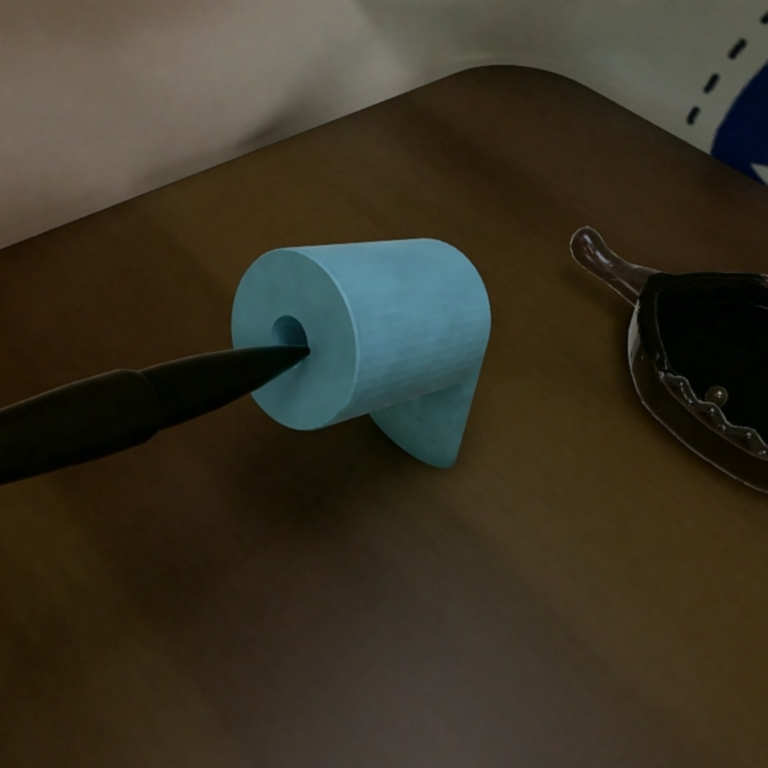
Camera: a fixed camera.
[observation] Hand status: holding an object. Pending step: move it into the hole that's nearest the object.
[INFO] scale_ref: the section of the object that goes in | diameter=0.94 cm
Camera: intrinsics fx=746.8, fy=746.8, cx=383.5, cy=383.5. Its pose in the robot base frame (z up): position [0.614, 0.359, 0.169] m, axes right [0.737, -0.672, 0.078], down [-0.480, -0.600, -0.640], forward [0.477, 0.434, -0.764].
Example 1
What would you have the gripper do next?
Swing the object's back end 4.0 degrees up in the image and 2.6 degrees farther from the camera, pivoting on its leading end. Move the object 2.3 mm up in the image and 5.4 mm farther from the camera. Then guide it straight in.
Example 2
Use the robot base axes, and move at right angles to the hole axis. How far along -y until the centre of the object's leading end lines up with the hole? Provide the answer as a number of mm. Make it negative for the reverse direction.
-5.5
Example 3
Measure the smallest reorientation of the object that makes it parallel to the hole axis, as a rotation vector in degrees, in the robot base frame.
[-2, 1, -4]
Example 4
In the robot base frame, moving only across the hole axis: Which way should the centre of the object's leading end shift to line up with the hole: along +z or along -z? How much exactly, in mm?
1.9 mm -z
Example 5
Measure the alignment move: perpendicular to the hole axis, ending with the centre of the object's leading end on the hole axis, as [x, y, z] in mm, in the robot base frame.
[-0.8, 5.5, -1.9]
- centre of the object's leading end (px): (308, 349)
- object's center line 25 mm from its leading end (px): (206, 382)
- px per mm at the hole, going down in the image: 5.1
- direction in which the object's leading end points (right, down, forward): [0.60, -0.25, 0.76]
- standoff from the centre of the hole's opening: 0.4 mm
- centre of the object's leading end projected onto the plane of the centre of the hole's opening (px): (310, 349)
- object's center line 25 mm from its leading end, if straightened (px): (199, 373)
